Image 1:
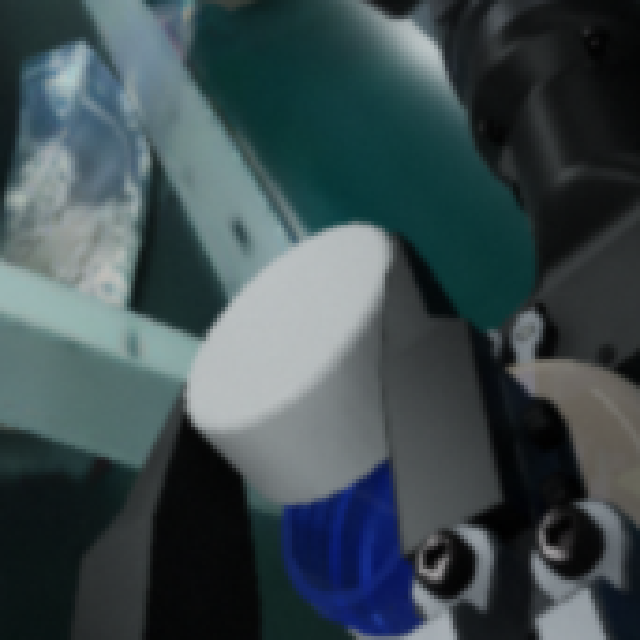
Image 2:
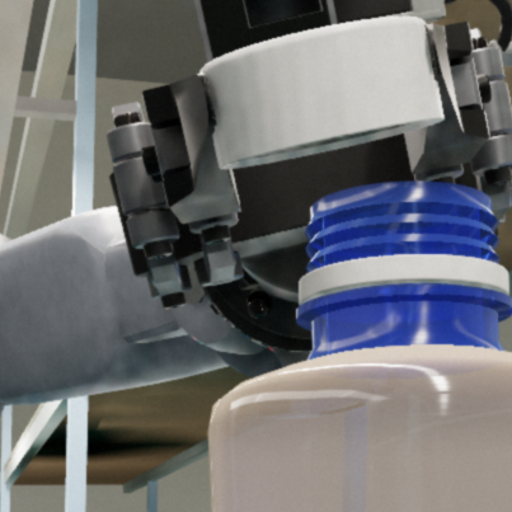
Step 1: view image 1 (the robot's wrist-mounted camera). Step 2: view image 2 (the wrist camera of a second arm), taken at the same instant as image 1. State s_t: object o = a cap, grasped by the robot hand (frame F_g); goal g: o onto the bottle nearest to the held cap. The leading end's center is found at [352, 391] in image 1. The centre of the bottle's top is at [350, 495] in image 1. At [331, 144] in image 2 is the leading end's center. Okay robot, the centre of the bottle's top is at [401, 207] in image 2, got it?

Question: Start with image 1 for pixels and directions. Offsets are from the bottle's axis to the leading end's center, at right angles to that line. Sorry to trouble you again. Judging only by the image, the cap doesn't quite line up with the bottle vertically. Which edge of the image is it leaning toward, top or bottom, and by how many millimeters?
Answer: Top, 12.6 mm

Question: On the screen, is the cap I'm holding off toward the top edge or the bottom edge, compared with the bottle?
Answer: top

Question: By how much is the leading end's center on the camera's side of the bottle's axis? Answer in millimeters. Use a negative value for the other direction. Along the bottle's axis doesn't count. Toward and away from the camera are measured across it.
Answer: 2.5

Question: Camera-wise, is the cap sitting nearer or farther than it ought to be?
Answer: nearer

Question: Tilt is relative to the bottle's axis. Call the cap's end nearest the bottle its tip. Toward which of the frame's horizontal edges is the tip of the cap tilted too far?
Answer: Toward the bottom edge

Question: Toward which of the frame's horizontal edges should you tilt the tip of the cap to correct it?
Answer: Toward the top edge

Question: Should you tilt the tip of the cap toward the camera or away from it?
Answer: away
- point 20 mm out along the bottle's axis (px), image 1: [241, 445]
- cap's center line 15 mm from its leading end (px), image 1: [284, 319]
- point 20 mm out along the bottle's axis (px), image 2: [397, 85]
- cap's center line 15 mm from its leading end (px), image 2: [311, 45]
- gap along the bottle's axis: 8.5 mm
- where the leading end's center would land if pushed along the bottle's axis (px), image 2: [333, 198]
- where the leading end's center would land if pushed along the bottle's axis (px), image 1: [396, 413]

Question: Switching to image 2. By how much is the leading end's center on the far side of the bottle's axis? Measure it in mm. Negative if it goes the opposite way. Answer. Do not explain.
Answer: -6.6
